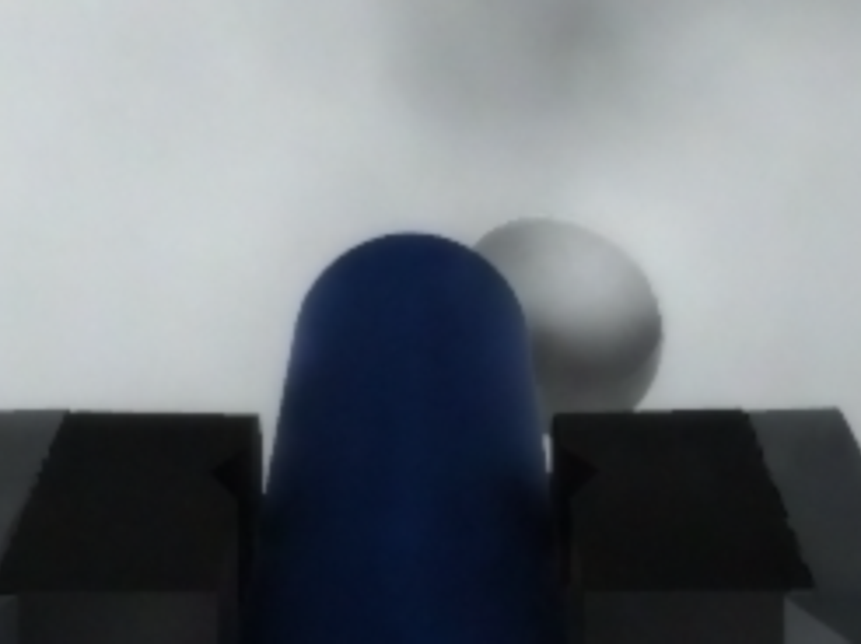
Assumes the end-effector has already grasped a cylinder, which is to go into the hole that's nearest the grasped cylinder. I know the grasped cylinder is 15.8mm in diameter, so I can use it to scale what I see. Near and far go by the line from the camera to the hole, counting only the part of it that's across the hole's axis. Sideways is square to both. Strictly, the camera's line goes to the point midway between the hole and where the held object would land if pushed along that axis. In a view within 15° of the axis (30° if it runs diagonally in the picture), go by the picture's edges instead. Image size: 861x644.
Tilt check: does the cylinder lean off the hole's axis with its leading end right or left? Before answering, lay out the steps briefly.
Leading end at (411, 346)
20 mm back along its center line: (407, 519)
If it were straight, that would be at (327, 499)
The difference has a component of 81.7 px right
At about 18.87 px/mm, that's 81.7 / 18.87 = 4.3 mm
Its tail end leans asin(4.3 / 20) = 12° that way, so its leading end points left
Answer: Left
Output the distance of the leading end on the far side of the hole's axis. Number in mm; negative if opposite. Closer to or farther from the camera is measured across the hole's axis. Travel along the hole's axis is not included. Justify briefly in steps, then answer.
Leading end at (411, 346), hole at (552, 326)
Gap along the axis ≈ 18.5 mm
Pushed straight in, it lands at (464, 249)
Its miss has a component of 26.7 px towards the camera
Scale that way ≈ 12.51 px/mm
Offset = 26.7 / 12.51 = 2.1 mm
Answer: -2.1
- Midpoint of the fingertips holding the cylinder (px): (407, 528)
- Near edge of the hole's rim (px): (595, 229)
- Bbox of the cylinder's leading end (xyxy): [293, 229, 529, 464]
